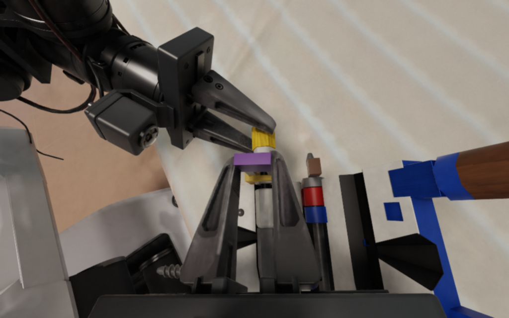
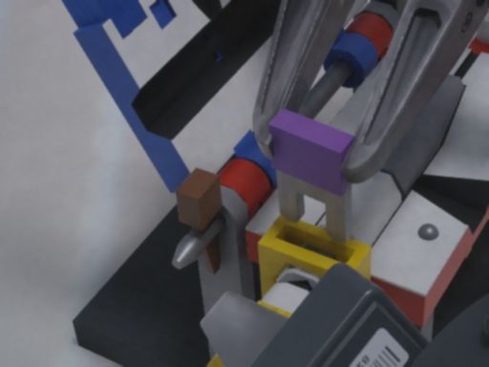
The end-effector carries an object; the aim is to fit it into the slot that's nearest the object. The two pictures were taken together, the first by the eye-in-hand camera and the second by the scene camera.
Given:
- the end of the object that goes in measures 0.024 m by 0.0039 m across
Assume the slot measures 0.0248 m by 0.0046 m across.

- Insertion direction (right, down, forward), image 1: [0.19, 0.24, 0.95]
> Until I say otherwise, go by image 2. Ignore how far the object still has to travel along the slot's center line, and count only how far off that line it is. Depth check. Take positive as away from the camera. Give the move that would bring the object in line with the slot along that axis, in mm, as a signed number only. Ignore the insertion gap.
-2.6
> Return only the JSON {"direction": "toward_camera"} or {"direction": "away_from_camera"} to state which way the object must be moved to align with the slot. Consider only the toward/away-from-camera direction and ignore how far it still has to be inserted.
{"direction": "toward_camera"}
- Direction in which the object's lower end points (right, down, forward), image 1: [0.21, 0.30, 0.93]
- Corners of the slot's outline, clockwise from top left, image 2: x=284, y=224, x=355, y=250, x=345, y=263, x=274, y=237
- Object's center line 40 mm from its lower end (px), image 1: x=252, y=159
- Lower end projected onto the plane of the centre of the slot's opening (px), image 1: x=263, y=174
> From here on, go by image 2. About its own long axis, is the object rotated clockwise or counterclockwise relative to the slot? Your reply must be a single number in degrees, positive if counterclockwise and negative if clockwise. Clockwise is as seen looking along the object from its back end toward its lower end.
-3
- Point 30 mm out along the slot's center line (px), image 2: x=312, y=171
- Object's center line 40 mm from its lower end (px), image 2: x=311, y=136
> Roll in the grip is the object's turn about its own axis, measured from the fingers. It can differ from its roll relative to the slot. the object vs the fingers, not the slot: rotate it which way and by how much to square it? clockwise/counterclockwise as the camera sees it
counterclockwise, 6°
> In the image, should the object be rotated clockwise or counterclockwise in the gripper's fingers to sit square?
counterclockwise
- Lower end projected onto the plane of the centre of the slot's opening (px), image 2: x=316, y=237
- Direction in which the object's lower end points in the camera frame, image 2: [0.08, 0.69, 0.72]
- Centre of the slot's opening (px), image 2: x=314, y=243
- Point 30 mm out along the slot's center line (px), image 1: x=256, y=164
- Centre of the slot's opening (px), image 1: x=262, y=172
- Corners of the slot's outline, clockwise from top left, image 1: x=248, y=169, x=277, y=167, x=277, y=174, x=248, y=176
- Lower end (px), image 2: x=315, y=229
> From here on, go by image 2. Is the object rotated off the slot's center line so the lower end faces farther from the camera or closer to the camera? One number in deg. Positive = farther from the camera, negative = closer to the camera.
4
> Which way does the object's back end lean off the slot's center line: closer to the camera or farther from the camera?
Closer
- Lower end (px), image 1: x=263, y=174
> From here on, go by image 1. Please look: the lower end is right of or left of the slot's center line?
Right
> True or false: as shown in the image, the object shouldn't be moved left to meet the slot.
False
